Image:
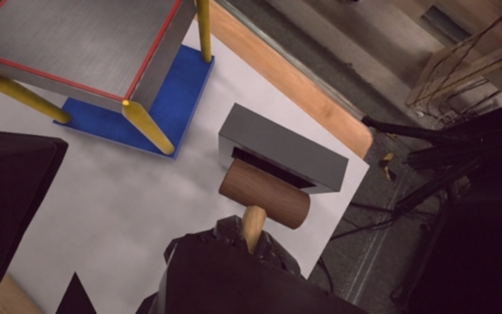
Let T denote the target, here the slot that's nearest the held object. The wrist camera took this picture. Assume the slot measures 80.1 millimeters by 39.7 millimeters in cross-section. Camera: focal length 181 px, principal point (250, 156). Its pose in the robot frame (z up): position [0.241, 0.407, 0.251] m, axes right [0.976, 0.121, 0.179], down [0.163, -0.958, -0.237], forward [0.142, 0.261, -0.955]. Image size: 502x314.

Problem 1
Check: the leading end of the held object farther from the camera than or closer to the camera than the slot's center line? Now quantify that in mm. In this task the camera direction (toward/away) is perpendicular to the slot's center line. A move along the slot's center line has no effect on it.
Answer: Can't tell exactly from this view: somewhere between 1 mm closer and 15 mm farther. I'd look again from closer, or from another side.
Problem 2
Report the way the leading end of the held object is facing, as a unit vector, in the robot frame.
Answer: [0.31, 0.94, -0.16]
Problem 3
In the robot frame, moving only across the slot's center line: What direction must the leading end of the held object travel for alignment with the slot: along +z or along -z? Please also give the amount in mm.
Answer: Unclear from this view: probably between 1 mm +z and 14 mm +z. I'd look again from closer, or from another side.
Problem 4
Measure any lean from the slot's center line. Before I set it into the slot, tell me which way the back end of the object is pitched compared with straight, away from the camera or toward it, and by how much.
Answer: Toward the camera by 10°
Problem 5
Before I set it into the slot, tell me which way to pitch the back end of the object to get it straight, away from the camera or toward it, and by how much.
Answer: Away from the camera by 10°
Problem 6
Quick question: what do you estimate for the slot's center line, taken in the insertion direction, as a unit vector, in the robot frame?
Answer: [0.29, 0.96, 0.00]
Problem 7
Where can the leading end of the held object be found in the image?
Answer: (270, 176)
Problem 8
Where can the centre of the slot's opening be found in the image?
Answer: (270, 170)
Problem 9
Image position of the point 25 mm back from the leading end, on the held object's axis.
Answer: (261, 200)
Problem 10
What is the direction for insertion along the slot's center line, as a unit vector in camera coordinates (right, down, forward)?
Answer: [0.40, -0.87, 0.29]
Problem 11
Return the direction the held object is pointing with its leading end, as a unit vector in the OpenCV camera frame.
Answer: [0.39, -0.81, 0.44]
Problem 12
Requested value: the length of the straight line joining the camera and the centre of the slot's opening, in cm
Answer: 17.4 cm
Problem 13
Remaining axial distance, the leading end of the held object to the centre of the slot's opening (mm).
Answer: 5 mm
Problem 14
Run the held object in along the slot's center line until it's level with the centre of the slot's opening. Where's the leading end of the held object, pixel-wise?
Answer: (272, 172)
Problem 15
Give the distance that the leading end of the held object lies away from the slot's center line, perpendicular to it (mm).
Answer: 5
